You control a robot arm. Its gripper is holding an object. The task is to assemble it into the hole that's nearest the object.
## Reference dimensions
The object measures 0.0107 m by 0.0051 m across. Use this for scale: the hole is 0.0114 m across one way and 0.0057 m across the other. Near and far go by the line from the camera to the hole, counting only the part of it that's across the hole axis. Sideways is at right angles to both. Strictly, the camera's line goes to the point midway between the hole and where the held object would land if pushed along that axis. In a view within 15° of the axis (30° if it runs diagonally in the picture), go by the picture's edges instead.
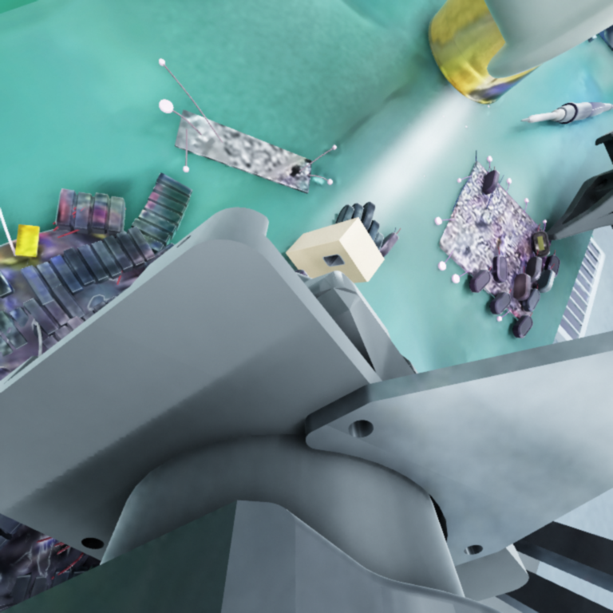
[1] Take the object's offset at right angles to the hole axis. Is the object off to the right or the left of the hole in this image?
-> The left

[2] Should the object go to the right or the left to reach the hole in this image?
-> The right

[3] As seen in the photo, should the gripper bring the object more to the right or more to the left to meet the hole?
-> It should bring it more to the right.

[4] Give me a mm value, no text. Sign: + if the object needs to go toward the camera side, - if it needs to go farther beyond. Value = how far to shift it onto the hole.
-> -3

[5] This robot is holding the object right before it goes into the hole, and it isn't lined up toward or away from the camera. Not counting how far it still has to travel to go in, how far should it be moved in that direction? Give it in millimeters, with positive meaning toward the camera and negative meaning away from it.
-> -3 mm
